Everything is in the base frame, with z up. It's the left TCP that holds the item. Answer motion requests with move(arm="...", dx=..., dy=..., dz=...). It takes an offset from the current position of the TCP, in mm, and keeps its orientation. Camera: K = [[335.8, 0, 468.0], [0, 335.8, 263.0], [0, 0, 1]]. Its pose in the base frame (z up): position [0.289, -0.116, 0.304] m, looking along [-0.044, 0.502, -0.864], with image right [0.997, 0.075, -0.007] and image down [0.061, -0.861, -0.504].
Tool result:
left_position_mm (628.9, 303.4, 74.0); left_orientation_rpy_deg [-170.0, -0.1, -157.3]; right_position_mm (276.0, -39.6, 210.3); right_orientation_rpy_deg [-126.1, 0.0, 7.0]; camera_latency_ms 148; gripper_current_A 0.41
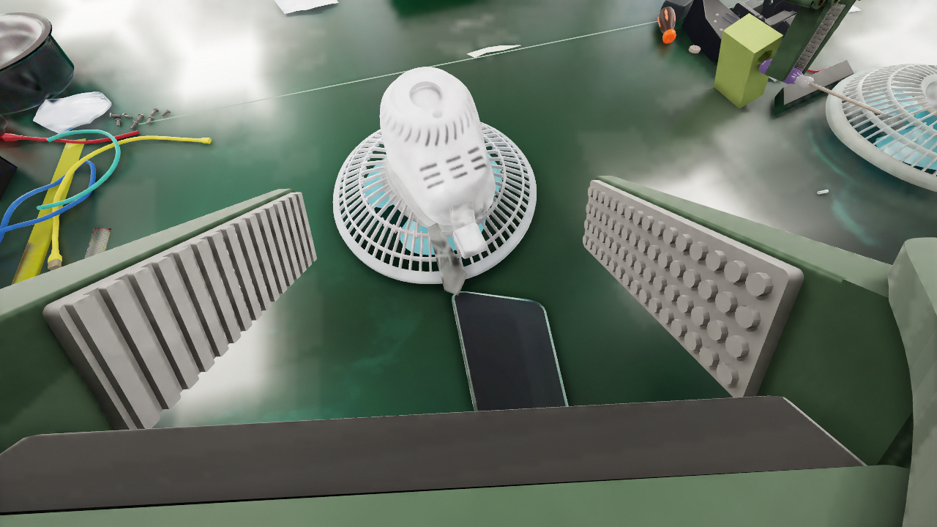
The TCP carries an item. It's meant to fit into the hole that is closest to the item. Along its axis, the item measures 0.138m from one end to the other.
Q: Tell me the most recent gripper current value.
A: 0.41 A
